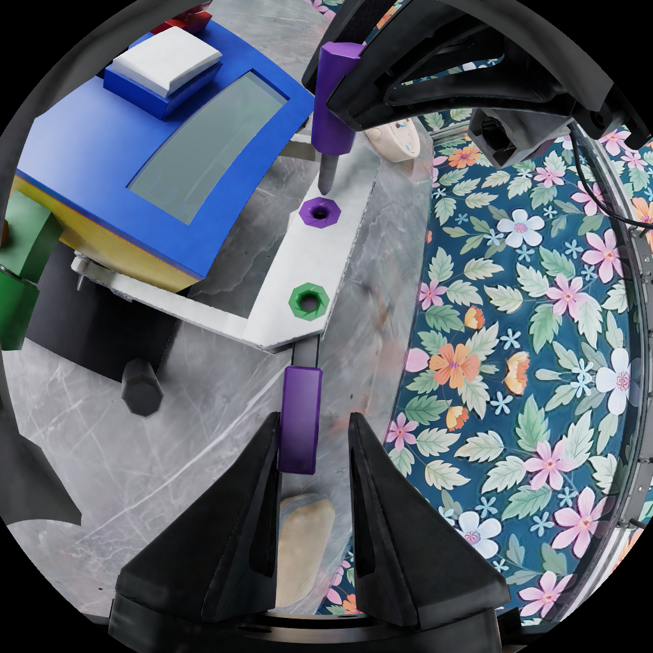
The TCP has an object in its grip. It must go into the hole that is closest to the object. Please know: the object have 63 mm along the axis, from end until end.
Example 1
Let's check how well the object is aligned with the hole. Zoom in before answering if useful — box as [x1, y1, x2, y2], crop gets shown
[270, 100, 400, 230]
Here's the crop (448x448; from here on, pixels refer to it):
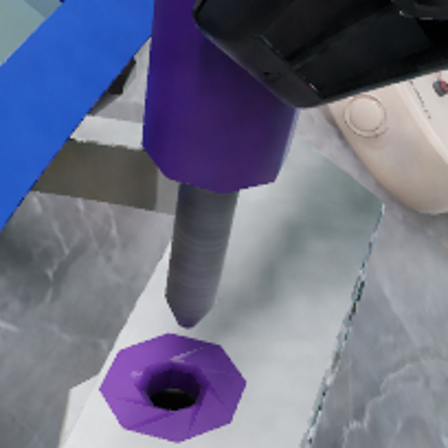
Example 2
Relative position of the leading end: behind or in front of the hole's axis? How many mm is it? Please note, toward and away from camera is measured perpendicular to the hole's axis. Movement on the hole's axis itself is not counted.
behind, 4.3 mm
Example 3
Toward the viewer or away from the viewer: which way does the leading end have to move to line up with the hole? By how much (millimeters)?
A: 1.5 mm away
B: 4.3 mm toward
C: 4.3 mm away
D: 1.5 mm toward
B
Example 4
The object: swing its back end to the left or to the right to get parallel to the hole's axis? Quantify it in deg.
left, 4.6 degrees
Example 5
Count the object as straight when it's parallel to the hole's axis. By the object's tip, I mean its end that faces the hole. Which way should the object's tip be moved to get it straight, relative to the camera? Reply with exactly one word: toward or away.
toward
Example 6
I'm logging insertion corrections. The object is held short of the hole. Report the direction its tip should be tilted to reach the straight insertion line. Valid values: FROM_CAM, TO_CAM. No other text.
TO_CAM
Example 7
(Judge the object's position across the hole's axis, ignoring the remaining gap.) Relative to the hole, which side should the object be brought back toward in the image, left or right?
Left
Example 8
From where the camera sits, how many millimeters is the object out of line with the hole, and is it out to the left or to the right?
1.5 mm, to the right
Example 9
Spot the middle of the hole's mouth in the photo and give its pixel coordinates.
x=173, y=385
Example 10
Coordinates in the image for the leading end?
x=186, y=321
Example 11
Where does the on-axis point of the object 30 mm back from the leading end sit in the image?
x=218, y=135
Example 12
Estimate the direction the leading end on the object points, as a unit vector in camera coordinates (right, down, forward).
[-0.10, 0.16, 0.98]
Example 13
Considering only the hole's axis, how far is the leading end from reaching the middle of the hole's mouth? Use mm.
7.2 mm
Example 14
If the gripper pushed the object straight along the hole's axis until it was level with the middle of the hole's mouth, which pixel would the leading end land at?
x=185, y=360
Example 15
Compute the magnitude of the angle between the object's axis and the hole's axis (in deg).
6.9 degrees
